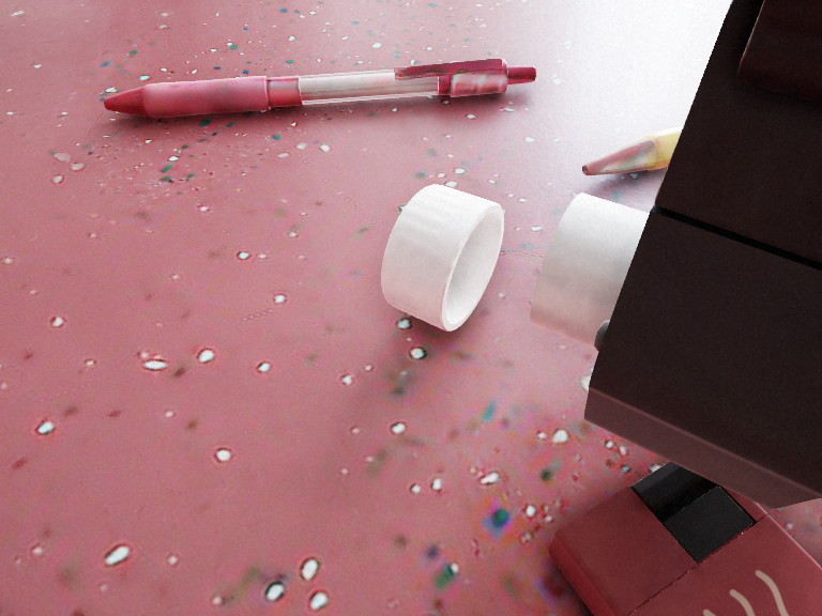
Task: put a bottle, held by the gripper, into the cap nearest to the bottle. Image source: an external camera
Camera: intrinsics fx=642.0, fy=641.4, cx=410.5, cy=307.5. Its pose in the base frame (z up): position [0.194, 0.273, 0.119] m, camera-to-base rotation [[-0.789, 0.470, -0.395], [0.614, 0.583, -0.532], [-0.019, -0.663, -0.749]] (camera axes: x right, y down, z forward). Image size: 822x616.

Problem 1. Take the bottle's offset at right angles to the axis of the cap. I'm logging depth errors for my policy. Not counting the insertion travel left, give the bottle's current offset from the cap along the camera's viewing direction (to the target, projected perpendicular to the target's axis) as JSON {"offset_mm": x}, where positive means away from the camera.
{"offset_mm": -14}
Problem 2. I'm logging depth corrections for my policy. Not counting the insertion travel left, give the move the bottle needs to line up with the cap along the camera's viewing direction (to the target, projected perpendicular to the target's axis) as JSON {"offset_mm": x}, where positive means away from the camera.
{"offset_mm": 14}
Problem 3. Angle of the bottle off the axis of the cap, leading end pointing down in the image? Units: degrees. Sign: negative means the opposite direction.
1
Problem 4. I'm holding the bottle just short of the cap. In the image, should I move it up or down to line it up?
down
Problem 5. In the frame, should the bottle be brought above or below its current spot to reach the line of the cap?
Below
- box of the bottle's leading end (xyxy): [529, 192, 585, 324]
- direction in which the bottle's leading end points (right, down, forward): [-0.86, -0.36, 0.36]
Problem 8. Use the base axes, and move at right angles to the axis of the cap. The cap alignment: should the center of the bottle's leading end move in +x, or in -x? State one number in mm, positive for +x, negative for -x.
-4
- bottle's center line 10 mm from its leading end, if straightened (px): (609, 278)
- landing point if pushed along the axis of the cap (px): (468, 226)
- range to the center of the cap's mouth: 14.3 cm
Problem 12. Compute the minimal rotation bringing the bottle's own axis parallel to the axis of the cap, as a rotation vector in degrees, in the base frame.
[-1, 0, -1]
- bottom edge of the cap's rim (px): (452, 324)
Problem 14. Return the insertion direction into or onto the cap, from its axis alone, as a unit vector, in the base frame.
[0.36, -0.93, 0.00]
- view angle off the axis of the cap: 73°
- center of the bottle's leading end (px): (558, 259)
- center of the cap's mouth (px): (474, 268)
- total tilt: 1°
